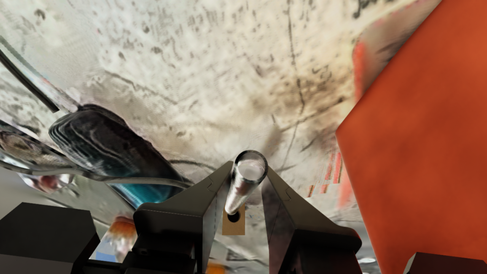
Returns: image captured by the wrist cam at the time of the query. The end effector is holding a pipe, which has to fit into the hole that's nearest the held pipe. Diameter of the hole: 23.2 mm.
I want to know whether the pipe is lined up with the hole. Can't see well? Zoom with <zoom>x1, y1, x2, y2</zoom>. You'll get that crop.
<zoom>190, 174, 290, 274</zoom>
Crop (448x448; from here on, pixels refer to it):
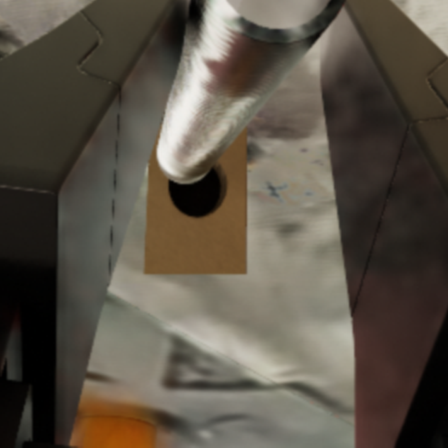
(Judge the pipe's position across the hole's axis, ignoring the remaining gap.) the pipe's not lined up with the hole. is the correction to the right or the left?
to the right
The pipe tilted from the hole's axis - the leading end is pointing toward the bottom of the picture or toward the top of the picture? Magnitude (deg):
Down, 2°
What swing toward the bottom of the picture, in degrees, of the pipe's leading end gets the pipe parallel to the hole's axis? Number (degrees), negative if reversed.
-2
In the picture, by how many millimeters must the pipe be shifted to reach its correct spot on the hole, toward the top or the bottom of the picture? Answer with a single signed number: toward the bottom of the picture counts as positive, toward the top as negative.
+10.8 mm
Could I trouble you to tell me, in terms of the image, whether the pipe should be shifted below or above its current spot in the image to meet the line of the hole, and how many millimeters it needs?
Below, 10.8 mm
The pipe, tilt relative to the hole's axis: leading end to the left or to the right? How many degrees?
Left, 1°
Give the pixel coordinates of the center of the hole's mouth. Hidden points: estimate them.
[198, 185]
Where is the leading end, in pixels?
[185, 153]
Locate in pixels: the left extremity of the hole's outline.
[167, 185]
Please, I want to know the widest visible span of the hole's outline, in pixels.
64 px
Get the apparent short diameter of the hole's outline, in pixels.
59 px
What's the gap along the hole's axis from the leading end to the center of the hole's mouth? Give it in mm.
Can't tell exactly from nearly end-on: about 2 to 41 mm. A side view would settle it.
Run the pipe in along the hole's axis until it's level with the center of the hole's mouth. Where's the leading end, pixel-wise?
[184, 155]
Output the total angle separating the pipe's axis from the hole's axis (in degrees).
2°
